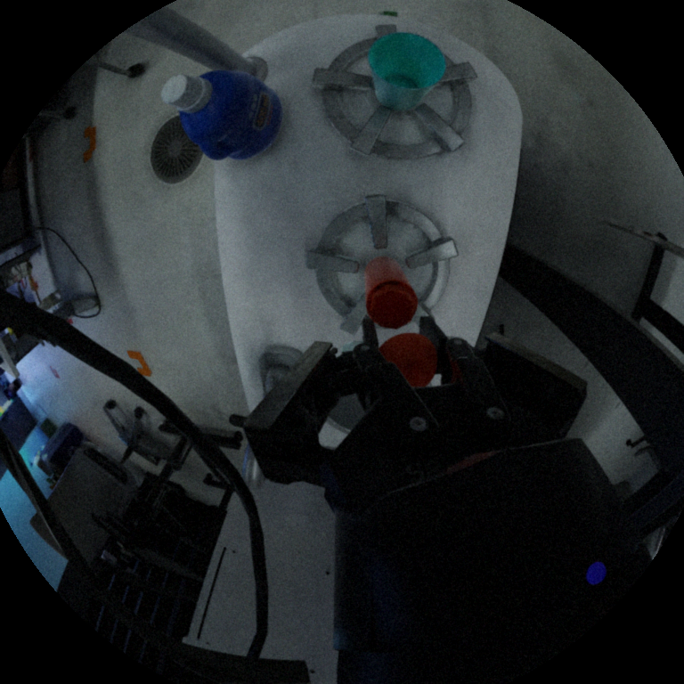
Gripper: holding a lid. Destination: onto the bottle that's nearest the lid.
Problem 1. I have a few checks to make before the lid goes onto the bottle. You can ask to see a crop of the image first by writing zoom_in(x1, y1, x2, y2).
zoom_in(330, 250, 500, 420)
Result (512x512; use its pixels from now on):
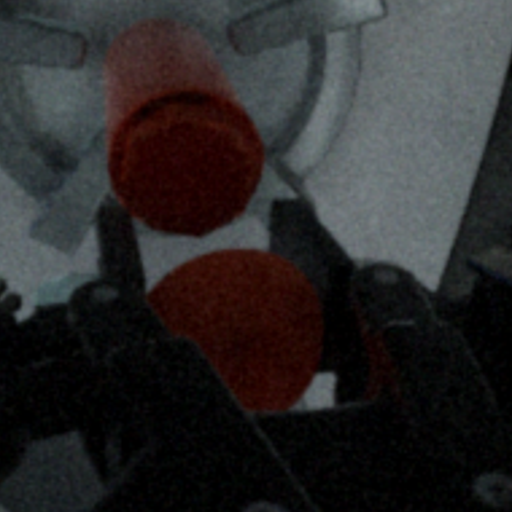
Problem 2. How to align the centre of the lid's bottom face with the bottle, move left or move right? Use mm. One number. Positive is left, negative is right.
2.8
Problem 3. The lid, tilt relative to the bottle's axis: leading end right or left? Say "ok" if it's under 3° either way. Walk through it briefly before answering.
Leading end at [227, 329]
20 mm back along its center line: [249, 402]
If it were straight, that would be at [237, 402]
The difference has a component of 11.8 px right
At about 6.04 px/mm, that's 11.8 / 6.04 = 2.0 mm
Its rear end leans asin(2.0 / 20) = 6° that way, so its leading end points left
=> left
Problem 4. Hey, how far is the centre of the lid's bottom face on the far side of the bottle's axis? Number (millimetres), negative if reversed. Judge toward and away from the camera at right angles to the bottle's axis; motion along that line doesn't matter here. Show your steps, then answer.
Leading end at [227, 329], bottle at [189, 178]
Gap along the axis ≈ 33.3 mm
Pushed straight on, it lands at [212, 238]
Its miss has a component of 62.4 px away from the camera
Scale that way ≈ 4.09 px/mm
Offset = 62.4 / 4.09 = 15.3 mm
=> 15.3
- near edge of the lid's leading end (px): [216, 249]
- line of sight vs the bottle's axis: 26°
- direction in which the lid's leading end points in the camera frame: [0.00, -0.55, 0.84]
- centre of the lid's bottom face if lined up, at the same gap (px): [201, 262]
